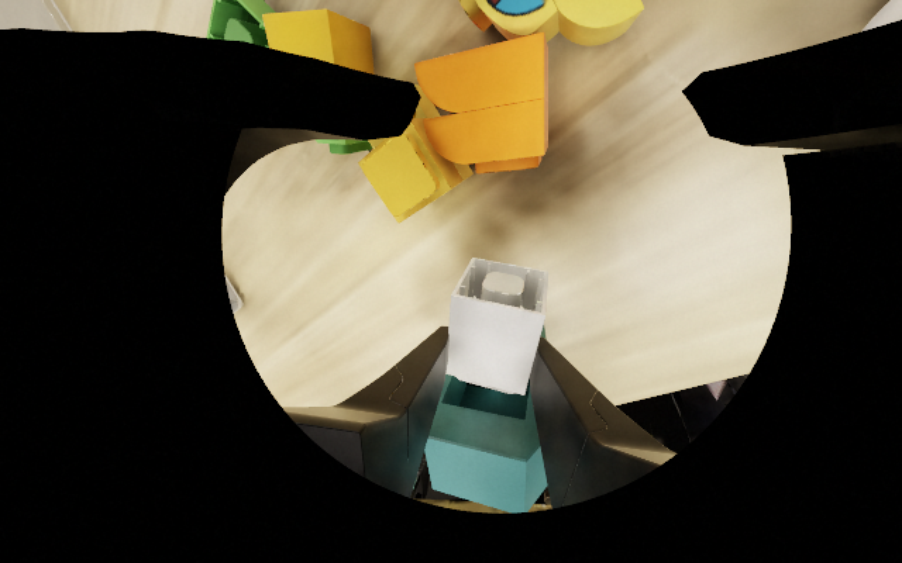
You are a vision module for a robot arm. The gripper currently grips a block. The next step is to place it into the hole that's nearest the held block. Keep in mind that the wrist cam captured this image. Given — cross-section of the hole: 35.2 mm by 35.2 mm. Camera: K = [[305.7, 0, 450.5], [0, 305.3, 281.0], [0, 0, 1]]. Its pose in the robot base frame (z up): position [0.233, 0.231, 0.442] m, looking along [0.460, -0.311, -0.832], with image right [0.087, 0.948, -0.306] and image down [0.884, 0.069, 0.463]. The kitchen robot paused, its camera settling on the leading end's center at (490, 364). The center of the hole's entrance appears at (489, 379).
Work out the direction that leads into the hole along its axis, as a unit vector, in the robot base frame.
[1.00, 0.00, 0.00]
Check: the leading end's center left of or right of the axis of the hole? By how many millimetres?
right, 0.3 mm
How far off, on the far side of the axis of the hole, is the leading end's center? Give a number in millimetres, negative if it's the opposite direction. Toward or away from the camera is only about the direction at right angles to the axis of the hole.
0.2
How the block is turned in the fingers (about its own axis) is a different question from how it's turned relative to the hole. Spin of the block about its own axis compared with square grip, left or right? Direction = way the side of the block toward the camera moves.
left
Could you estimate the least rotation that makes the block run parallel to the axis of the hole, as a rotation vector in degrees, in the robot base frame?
[0, -1, 9]
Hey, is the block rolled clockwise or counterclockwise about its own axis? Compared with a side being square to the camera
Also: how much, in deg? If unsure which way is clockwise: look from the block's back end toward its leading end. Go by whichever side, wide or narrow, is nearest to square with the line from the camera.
clockwise, 4°
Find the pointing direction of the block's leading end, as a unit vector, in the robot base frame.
[0.99, -0.15, -0.01]
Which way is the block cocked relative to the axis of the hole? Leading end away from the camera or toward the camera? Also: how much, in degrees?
away, 3°
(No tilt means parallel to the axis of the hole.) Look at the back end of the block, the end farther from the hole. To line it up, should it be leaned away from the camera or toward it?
Away
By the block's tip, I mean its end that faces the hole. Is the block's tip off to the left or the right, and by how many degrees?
The left, 8°
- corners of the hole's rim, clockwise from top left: (463, 349), (532, 359), (525, 420), (441, 402)
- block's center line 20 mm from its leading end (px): (495, 330)
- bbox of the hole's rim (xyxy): [441, 349, 532, 420]
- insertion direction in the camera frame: [0.09, 0.88, 0.46]
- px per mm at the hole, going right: 2.2
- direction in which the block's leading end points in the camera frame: [-0.05, 0.86, 0.51]
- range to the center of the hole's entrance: 14.8 cm
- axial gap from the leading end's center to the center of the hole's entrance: 8.9 mm
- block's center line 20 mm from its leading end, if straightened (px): (488, 328)
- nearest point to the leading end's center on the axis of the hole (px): (489, 365)
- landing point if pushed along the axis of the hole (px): (490, 379)
